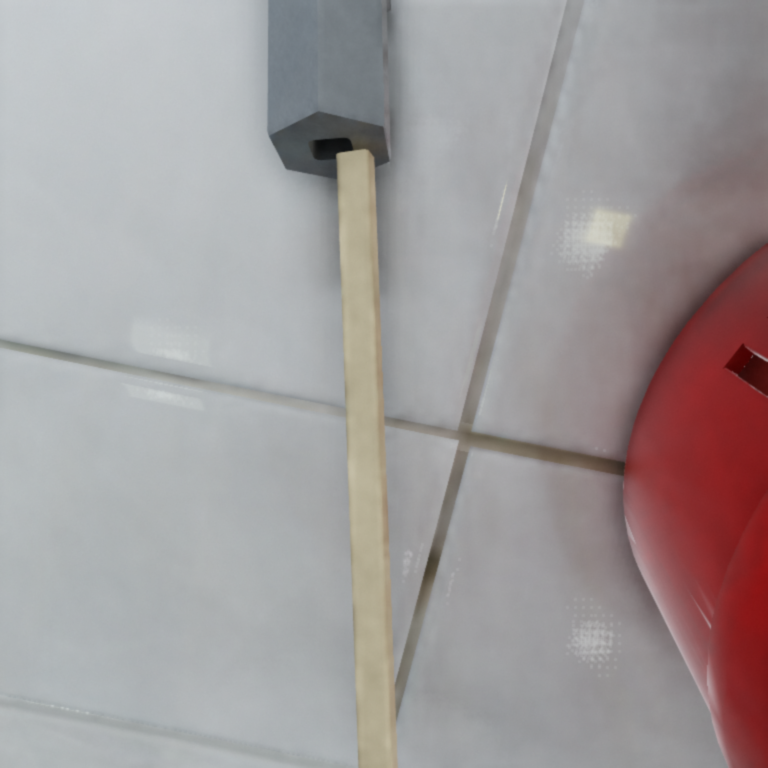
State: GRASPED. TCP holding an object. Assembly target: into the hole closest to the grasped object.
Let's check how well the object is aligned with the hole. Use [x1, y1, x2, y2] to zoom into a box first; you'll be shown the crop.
[220, 50, 500, 330]
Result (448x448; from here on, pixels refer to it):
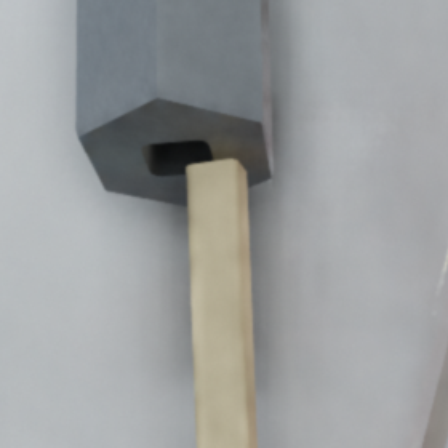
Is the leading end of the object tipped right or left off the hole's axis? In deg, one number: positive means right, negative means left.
-1
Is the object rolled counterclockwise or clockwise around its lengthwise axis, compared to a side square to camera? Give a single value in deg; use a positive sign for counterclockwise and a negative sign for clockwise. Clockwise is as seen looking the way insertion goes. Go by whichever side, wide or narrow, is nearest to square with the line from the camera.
17
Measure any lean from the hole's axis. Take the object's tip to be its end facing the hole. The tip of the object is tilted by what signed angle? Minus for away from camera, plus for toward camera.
+9°
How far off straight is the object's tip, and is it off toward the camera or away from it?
9°, toward the camera
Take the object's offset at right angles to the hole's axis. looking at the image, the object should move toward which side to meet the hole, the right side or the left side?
the left side
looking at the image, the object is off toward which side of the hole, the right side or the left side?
the right side
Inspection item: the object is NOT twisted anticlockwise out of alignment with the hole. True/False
False
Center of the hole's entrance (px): x=178, y=158
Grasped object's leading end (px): x=216, y=170
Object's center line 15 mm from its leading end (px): x=223, y=353
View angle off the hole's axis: 60°
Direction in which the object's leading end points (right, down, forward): [-0.04, -1.00, 0.00]
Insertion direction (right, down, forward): [-0.02, -0.99, 0.15]
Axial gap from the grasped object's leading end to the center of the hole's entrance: 1.2 mm
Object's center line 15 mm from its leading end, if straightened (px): x=219, y=345
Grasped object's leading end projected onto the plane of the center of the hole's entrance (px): x=216, y=156
